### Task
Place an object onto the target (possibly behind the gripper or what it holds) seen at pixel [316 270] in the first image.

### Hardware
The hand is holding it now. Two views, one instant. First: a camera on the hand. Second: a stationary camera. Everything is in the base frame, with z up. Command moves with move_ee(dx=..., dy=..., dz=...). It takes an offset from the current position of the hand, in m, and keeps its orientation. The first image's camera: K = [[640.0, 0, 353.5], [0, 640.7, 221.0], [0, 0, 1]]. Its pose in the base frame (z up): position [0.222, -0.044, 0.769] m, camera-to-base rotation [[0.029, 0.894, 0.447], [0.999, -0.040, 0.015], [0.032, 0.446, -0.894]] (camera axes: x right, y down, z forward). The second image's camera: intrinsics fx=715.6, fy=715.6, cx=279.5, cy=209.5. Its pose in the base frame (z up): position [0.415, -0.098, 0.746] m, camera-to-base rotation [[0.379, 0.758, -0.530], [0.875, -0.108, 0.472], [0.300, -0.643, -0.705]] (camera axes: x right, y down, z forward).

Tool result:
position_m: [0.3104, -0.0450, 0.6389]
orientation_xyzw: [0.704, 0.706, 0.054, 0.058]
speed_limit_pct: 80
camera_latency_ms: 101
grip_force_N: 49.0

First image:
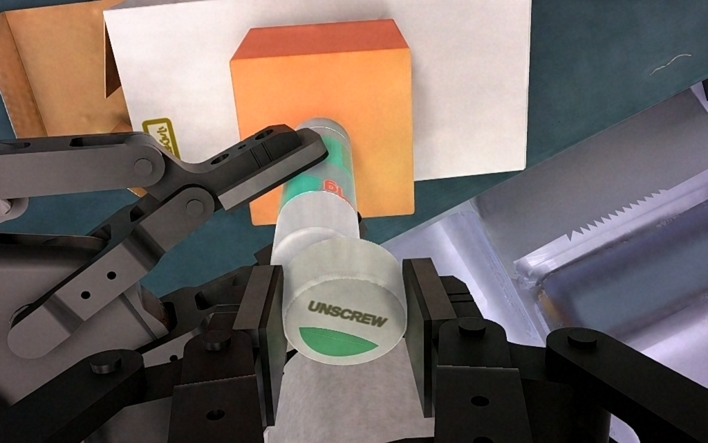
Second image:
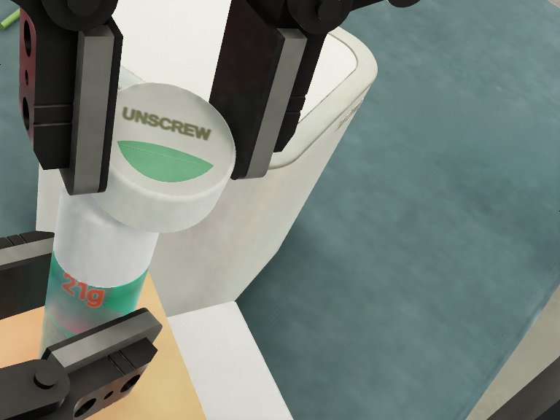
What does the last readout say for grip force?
49.0 N
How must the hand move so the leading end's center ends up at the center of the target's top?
move_ee(dx=-0.0018, dy=-0.0071, dz=-0.0050)
